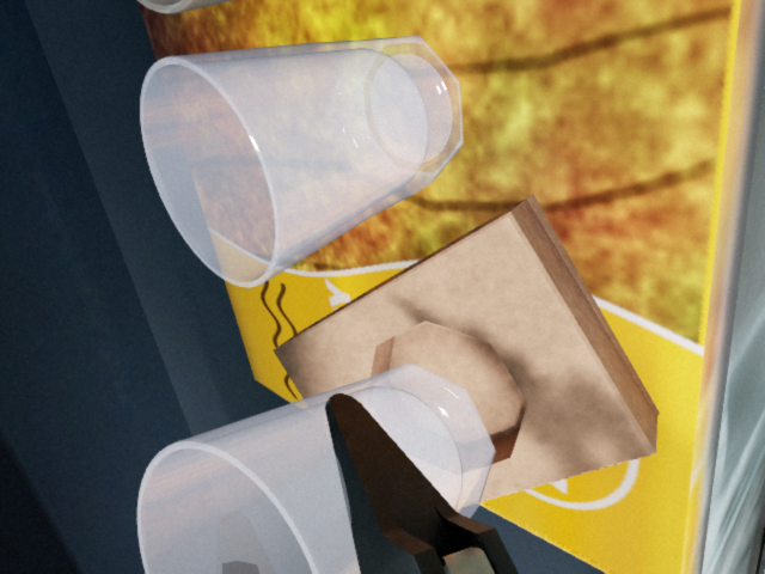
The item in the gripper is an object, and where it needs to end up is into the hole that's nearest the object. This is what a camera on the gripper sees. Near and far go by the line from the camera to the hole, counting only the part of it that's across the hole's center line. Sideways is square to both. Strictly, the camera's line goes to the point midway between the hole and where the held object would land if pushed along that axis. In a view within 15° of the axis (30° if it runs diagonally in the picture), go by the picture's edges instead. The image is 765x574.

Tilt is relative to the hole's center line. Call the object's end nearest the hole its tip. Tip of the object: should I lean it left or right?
Left.
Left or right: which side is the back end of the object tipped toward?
Left
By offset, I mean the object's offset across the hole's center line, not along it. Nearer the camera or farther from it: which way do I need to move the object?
Nearer the camera.
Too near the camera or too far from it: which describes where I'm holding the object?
Too far from it.
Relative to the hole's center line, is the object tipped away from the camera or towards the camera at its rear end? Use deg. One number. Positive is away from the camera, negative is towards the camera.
-2
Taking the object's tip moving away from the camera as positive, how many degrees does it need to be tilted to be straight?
-2°
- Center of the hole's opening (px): (441, 400)
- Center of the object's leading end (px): (426, 437)
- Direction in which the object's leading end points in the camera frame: [0.57, -0.15, 0.80]
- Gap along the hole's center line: 0.0057 m
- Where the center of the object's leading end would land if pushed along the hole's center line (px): (433, 426)
